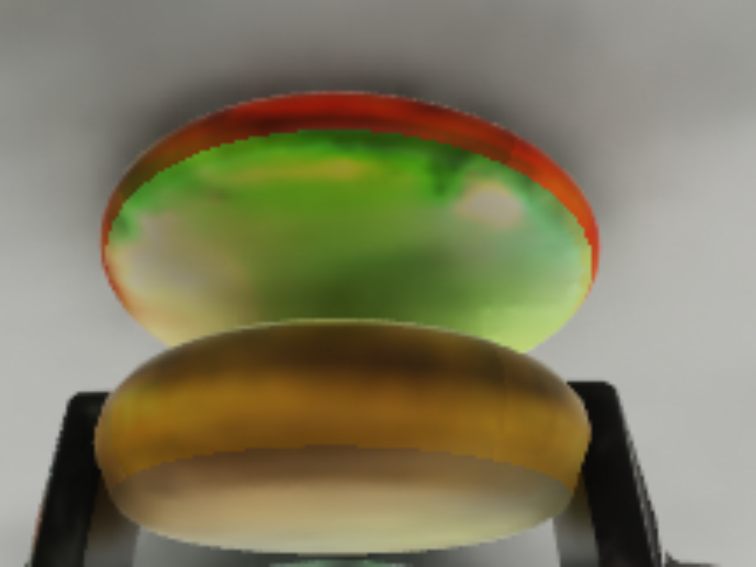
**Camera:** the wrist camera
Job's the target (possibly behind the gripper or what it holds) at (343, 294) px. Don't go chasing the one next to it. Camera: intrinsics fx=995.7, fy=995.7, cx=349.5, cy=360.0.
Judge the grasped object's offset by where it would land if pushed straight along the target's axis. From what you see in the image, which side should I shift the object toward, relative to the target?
The left

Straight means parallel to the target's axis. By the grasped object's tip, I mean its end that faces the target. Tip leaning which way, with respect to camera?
Toward the camera.

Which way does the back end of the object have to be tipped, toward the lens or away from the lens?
Toward the lens

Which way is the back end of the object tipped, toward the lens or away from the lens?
Away from the lens

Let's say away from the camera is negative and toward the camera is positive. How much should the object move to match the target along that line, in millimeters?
-5.0 mm

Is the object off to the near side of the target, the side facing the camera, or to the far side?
near

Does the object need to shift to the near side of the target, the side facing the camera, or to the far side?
far
